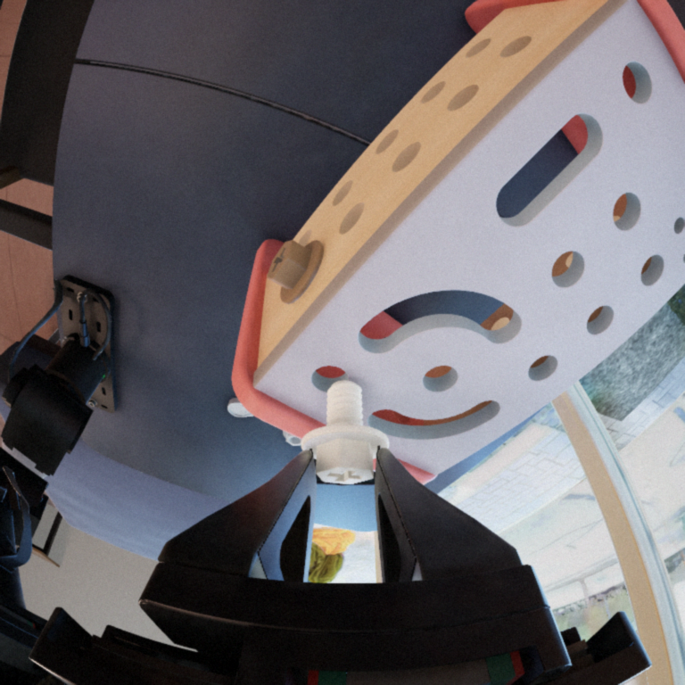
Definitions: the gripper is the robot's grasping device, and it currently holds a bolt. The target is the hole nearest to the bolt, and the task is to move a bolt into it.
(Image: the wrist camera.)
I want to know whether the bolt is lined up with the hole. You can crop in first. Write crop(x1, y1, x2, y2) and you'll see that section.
crop(250, 330, 440, 520)
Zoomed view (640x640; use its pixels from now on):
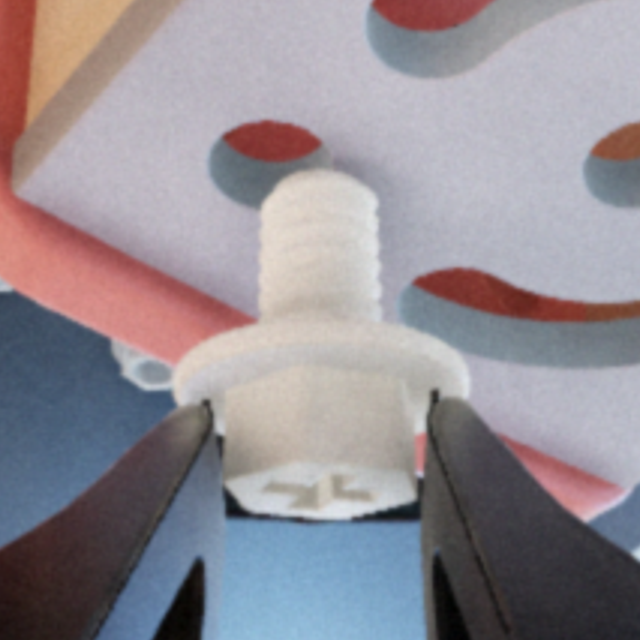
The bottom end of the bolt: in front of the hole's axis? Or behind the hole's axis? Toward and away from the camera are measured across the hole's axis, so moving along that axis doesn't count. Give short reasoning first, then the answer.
Leading end at (322, 193), hole at (270, 167)
Gap along the axis ≈ 2.6 mm
Pushed straight in, it lands at (322, 178)
Its miss has a component of 9.1 px away from the viewer
Scale that way ≈ 5.73 px/mm
Offset = 9.1 / 5.73 = 1.6 mm
Answer: Behind
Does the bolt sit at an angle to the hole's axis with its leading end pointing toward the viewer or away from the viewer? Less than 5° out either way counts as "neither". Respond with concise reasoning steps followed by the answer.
Leading end at (322, 193)
30 mm back along its center line: (325, 421)
If it were straight, that would be at (321, 394)
The difference has a component of 31.9 px away from the viewer
At about 5.11 px/mm, that's 31.9 / 5.11 = 6.2 mm
Its tail end leans asin(6.2 / 30) = 12° that way, so its leading end points toward the viewer
Answer: Toward
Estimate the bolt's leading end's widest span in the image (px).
104
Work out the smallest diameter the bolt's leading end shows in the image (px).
56
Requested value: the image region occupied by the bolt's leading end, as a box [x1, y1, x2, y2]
[269, 164, 374, 220]
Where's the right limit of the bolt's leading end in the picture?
(374, 193)
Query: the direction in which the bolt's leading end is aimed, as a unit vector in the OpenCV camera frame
[-0.01, -0.77, 0.64]
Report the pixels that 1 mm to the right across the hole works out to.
8.1
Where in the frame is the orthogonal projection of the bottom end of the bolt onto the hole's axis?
(269, 182)
